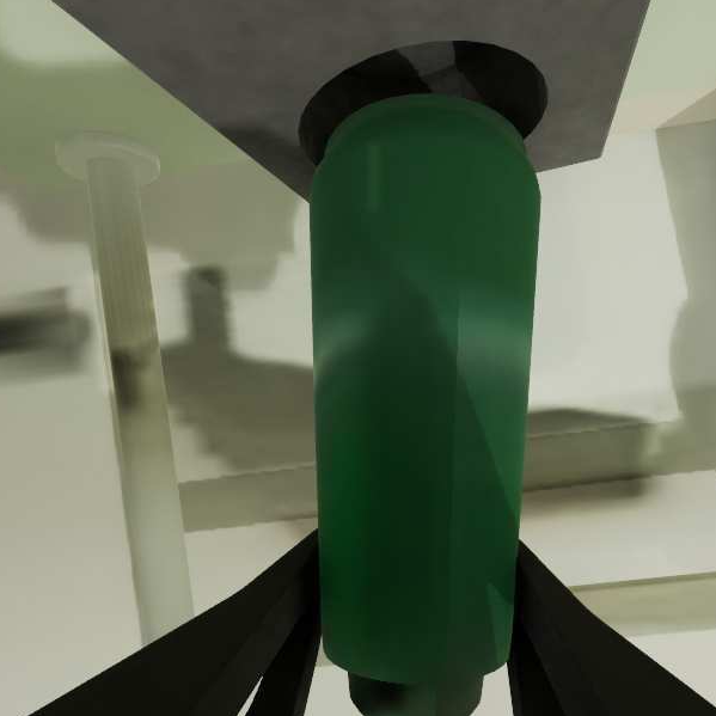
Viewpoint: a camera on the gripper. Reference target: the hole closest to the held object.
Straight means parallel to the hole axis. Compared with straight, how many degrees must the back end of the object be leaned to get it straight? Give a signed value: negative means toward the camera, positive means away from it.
+9.9°
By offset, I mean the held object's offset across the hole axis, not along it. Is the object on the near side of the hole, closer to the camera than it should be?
No
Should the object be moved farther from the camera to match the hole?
No
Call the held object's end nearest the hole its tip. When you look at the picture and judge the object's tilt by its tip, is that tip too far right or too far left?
The tip is too far right.
